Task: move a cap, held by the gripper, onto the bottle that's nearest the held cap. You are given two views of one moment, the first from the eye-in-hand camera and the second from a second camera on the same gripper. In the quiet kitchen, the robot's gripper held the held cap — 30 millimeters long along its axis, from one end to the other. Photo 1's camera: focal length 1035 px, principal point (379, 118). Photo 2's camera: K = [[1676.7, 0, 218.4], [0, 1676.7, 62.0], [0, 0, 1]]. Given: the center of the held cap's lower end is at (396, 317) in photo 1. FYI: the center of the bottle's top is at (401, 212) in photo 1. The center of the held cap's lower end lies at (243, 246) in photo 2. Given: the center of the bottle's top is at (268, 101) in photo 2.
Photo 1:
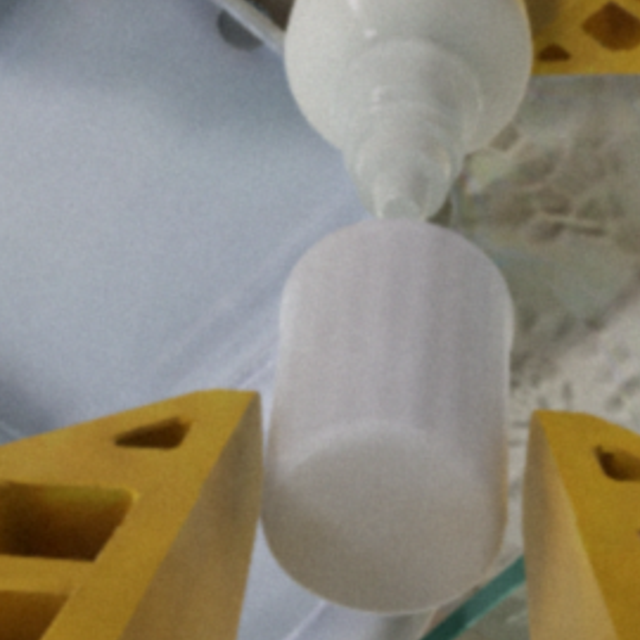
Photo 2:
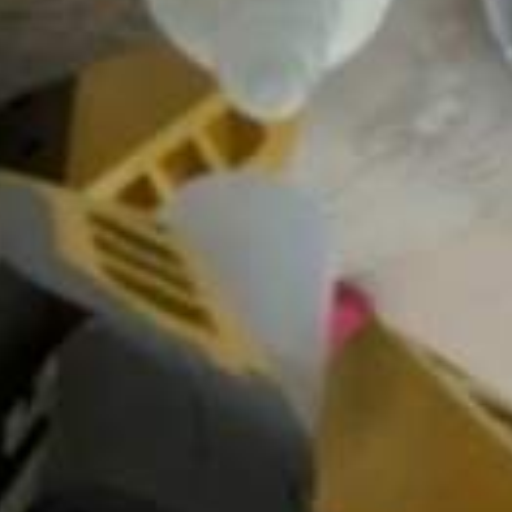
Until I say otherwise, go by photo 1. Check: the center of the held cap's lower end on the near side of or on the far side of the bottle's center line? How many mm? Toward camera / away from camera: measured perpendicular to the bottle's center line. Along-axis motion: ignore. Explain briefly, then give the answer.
Photo 1: leading end at (396, 317), bottle at (401, 212)
Photo 2: leading end at (243, 246), bottle at (268, 101)
Let g be the gap along the axis, d the offset away from photo 1's camera, and s the offset to the right in photo 1
s ≈ 0.3 mm
In photo 1 it looks 11.2 mm out along the axis: 0.54 g + 0.84 d = 11.2
In photo 2 it looks 18.6 mm out along the axis: 0.48 g - 0.73 d - 0.48 s = 18.6
Solving: g = 30.0 mm, d = -6.0 mm
Final answer: 6.0 mm to the near side

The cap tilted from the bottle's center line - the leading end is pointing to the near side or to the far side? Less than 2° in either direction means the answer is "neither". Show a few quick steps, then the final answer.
If it were straight, the cap would be seen about 38° from end-on
It's seen about 34° from end-on
Its rear end leans 38 - 34 = 4° to the near side, so its leading end points to the far side
Final answer: Far side

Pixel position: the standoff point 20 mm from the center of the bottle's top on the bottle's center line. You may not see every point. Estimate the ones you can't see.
(395, 303)

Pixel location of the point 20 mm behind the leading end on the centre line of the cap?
(387, 443)

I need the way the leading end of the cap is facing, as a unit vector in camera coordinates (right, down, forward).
[0.06, -0.39, 0.92]

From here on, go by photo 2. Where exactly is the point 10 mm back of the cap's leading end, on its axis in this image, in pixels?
(239, 296)

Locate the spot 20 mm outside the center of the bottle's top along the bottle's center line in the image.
(269, 174)

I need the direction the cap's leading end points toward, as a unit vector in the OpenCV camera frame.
[0.06, -0.52, 0.85]

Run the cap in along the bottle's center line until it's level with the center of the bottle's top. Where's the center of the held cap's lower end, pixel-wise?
(244, 131)

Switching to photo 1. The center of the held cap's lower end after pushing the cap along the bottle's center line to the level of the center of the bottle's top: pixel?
(405, 175)

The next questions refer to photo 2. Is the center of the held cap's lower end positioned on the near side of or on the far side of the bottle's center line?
Far side
